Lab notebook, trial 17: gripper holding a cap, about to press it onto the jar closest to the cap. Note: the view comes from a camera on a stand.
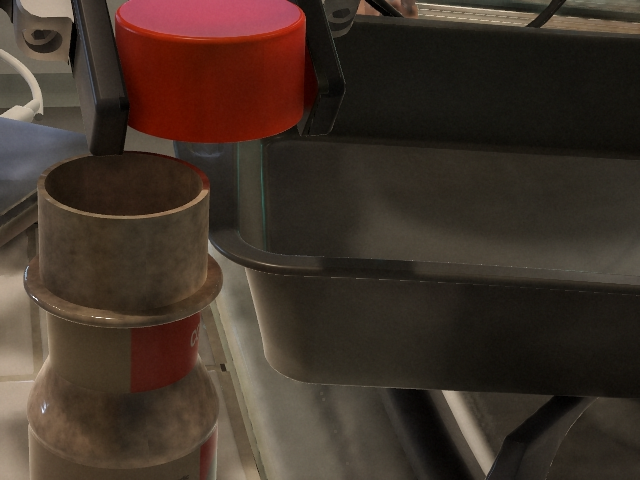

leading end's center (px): (210, 111)
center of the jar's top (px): (124, 182)
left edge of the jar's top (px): (36, 181)
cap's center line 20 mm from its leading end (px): (210, 26)
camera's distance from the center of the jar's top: 32.7 cm
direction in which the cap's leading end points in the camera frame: [-0.03, 0.91, 0.41]
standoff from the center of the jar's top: 10.1 mm
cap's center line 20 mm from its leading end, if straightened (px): (213, 27)
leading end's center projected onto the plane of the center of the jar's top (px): (209, 152)

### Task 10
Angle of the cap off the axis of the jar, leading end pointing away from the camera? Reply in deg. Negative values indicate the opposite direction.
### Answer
-1

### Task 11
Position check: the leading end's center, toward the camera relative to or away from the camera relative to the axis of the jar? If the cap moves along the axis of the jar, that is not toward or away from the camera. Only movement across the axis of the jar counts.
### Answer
away

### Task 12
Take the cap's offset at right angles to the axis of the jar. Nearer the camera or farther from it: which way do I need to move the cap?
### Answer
Nearer the camera.

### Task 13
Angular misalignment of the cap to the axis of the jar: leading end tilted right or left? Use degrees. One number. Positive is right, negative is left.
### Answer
1

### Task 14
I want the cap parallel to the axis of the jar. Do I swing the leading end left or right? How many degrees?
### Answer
left, 1 deg
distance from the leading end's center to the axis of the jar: 26.9 mm
